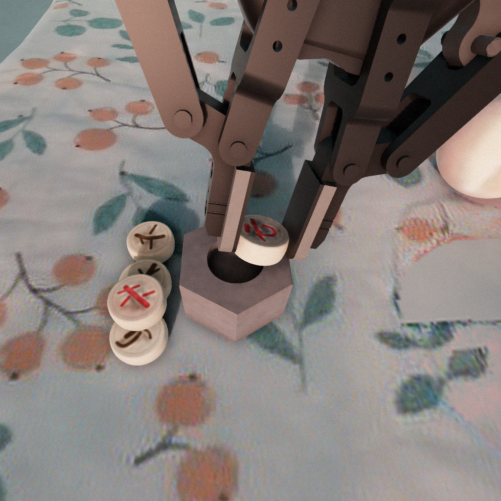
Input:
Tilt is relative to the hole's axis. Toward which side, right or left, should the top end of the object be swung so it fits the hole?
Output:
left
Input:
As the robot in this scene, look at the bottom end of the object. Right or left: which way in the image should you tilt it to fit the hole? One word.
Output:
right
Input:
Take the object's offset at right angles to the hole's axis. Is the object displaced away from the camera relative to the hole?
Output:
Yes
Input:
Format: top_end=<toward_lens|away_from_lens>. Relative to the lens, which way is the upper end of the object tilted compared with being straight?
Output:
top_end=away_from_lens
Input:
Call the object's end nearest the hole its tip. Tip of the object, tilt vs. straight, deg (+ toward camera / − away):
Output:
16.7°
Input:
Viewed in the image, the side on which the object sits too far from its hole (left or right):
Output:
Right
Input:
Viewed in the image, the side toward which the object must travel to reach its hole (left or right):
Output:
Left
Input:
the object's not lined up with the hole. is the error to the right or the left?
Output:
to the right
